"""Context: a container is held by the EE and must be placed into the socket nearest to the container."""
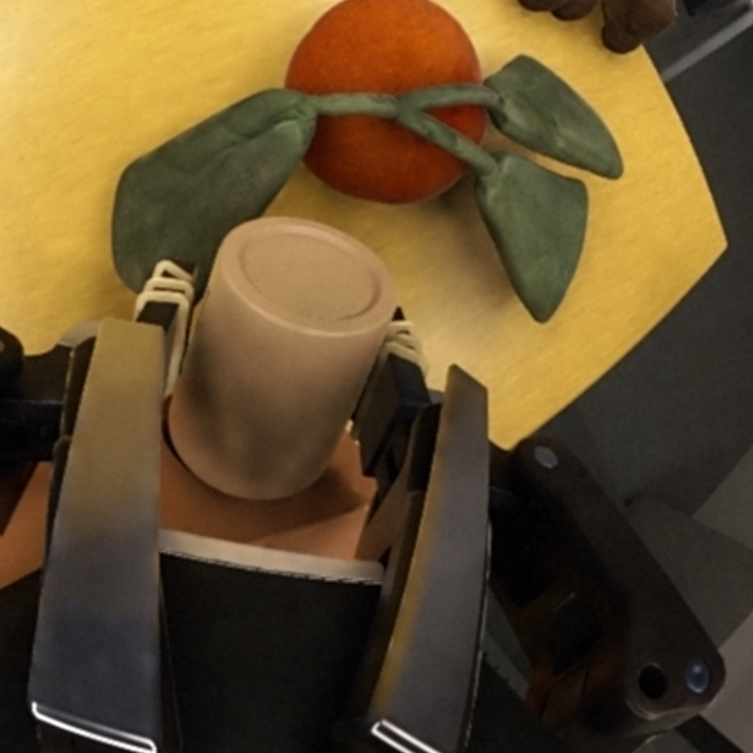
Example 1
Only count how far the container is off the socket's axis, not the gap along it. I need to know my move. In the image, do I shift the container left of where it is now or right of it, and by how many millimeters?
Left of it, 3 mm
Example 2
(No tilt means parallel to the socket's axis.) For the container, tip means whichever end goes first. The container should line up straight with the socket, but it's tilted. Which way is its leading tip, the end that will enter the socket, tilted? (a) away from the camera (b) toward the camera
a
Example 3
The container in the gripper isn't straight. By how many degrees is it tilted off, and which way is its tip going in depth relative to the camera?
9.3°, tip away from the camera
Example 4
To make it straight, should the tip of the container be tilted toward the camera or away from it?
The tip should be tilted 9.3° toward the camera.
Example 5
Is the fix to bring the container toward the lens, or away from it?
Away from the lens, 5 mm.
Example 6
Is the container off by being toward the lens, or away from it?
Toward the lens, 5 mm.
